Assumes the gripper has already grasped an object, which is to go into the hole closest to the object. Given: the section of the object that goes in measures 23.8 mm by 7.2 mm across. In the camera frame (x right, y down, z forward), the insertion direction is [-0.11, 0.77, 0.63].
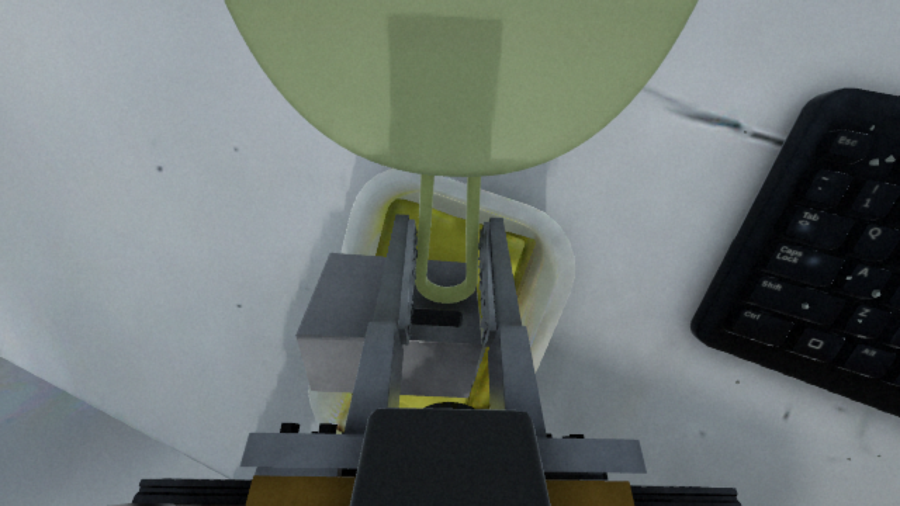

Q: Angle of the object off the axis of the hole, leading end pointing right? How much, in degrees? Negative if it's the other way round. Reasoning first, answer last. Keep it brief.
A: Leading end at [445, 299]
50 mm back along its center line: [450, 180]
If it were straight, that would be at [461, 187]
The difference has a component of 11.9 px left
At about 3.19 px/mm, that's 11.9 / 3.19 = 3.7 mm
Its tail end leans asin(3.7 / 50) = 4° that way, so its leading end points right
=> 4

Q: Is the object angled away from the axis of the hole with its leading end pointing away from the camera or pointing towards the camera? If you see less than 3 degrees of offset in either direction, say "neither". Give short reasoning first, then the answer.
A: If it were straight, the object would be seen about 44° from end-on
It's seen about 49° from end-on
Its tail end leans 49 - 44 = 5° away from the camera, so its leading end points towards the camera
=> Towards

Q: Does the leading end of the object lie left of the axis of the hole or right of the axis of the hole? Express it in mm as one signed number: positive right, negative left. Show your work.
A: Leading end at [445, 299], hole at [431, 317]
Gap along the axis ≈ 1.8 mm
Pushed straight in, it lands at [445, 302]
Its miss has a component of 12.0 px right
Scale that way ≈ 2.55 px/mm
Offset = 12.0 / 2.55 = 4.7 mm
=> 4.7

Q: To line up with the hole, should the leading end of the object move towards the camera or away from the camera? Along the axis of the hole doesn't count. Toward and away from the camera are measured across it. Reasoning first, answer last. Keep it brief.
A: Leading end at [445, 299], hole at [431, 317]
Gap along the axis ≈ 1.8 mm
Pushed straight in, it lands at [445, 302]
Its miss has a component of 16.6 px away from the camera
Scale that way ≈ 1.93 px/mm
Offset = 16.6 / 1.93 = 8.6 mm
=> Towards

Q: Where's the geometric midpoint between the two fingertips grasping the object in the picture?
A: [448, 232]

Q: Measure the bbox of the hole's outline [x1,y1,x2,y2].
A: [397, 307, 463, 327]

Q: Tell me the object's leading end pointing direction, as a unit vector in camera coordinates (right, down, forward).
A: [-0.04, 0.83, 0.56]

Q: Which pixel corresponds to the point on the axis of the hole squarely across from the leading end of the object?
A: [431, 314]
